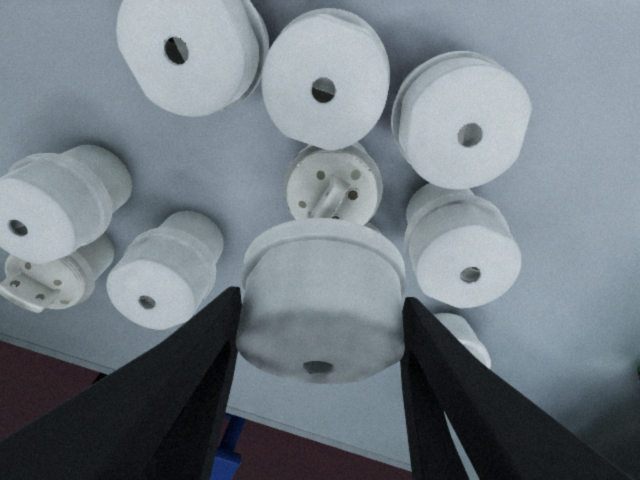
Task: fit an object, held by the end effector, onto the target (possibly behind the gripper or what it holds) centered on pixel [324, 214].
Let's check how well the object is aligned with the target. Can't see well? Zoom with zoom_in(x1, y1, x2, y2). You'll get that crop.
zoom_in(200, 150, 500, 450)
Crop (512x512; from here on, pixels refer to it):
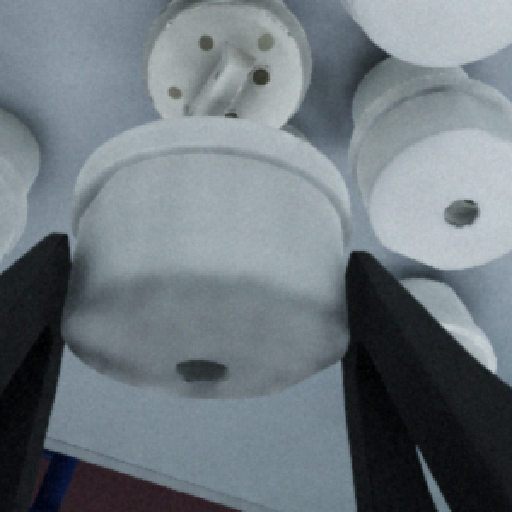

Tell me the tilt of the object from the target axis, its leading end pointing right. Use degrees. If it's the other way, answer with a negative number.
-3

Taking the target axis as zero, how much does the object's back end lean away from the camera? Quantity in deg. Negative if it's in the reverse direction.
18

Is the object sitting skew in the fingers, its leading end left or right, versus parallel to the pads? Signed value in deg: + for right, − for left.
0

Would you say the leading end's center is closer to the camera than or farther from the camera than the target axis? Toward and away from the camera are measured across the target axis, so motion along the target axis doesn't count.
Closer

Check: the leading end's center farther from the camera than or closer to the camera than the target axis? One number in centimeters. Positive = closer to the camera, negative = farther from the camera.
0.21

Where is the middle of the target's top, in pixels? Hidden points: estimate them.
[212, 109]

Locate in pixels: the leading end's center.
[211, 209]

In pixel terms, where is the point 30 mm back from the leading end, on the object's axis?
[202, 365]

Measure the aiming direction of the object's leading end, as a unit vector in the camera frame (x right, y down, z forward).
[0.05, -0.75, 0.66]

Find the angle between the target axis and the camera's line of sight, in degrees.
27°

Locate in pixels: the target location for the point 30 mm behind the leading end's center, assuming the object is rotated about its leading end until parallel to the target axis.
[197, 328]

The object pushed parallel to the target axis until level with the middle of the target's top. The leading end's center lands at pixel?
[223, 103]

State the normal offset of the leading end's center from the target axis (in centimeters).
0.32 cm
